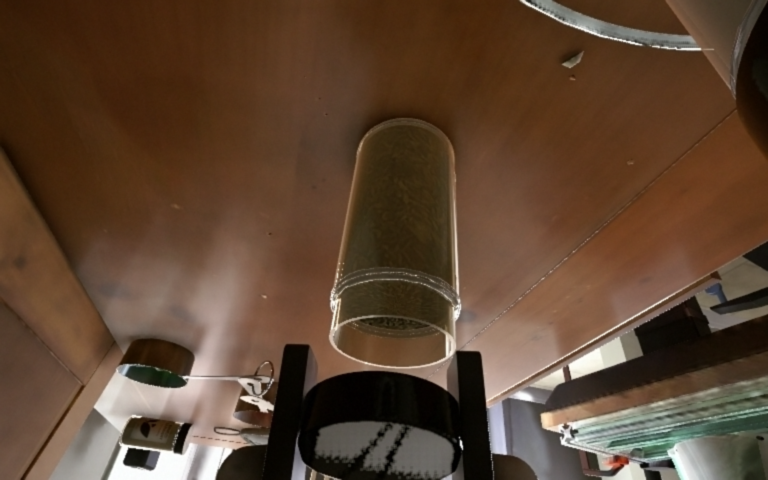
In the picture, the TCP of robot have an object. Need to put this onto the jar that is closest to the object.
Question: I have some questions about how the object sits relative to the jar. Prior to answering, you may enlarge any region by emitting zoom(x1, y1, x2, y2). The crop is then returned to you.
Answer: zoom(250, 230, 500, 480)
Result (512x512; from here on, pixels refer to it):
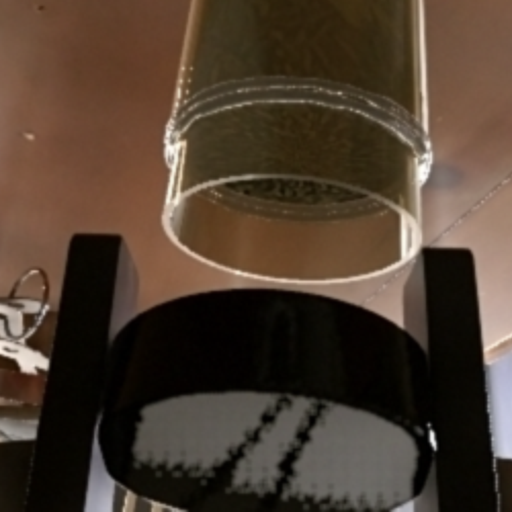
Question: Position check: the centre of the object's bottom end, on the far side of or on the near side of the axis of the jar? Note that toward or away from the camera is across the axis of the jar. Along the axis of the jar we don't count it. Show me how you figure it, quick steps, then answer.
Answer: Leading end at x=269, y=373, jar at x=290, y=235
Gap along the axis ≈ 19.8 mm
Pushed straight on, it lands at x=280, y=238
Its miss has a component of 4.7 px to the far side
Scale that way ≈ 2.66 px/mm
Offset = 4.7 / 2.66 = 1.8 mm
So: Far side
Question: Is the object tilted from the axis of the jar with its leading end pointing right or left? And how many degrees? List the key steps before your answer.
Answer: Leading end at x=269, y=373
10 mm back along its center line: x=265, y=447
If it were straight, that would be at x=263, y=451
The difference has a component of 1.8 px right
At about 7.59 px/mm, that's 1.8 / 7.59 = 0.2 mm
Its tail end leans asin(0.2 / 10) = 1° that way, so its leading end points left
So: Left, 1 deg
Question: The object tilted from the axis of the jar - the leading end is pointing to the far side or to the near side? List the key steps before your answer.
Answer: If it were straight, the object would be seen about 75° from end-on
It's seen about 64° from end-on
Its tail end leans 75 - 64 = 11° to the near side, so its leading end points to the far side
So: Far side
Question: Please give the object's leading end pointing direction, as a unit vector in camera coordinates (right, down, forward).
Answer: [0.05, -0.66, 0.75]
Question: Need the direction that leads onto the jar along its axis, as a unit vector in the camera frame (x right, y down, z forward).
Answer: [0.08, -0.79, 0.61]
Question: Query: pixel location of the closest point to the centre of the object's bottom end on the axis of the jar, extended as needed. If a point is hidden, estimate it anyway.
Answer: x=280, y=370
